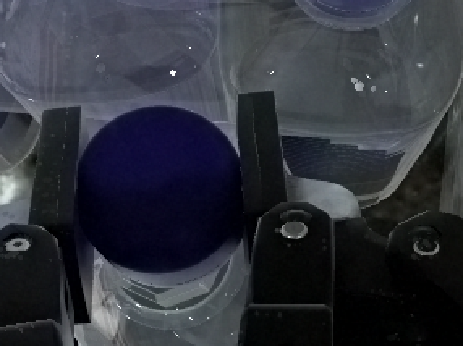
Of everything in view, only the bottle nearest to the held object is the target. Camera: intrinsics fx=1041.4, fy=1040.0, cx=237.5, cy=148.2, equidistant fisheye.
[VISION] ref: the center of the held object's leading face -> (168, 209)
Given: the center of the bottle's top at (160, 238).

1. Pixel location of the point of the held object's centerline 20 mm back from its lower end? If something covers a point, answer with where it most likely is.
(155, 183)
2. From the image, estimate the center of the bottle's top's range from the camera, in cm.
19.5 cm
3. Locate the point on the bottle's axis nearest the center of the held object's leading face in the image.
(158, 236)
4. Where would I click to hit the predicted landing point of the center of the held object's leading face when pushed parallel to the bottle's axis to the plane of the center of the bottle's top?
(170, 212)
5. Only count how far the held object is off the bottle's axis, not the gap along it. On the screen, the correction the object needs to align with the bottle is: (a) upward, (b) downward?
(b) downward
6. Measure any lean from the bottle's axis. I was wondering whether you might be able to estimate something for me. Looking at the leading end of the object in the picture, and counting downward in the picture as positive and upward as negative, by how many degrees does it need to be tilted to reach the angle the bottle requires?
-4°
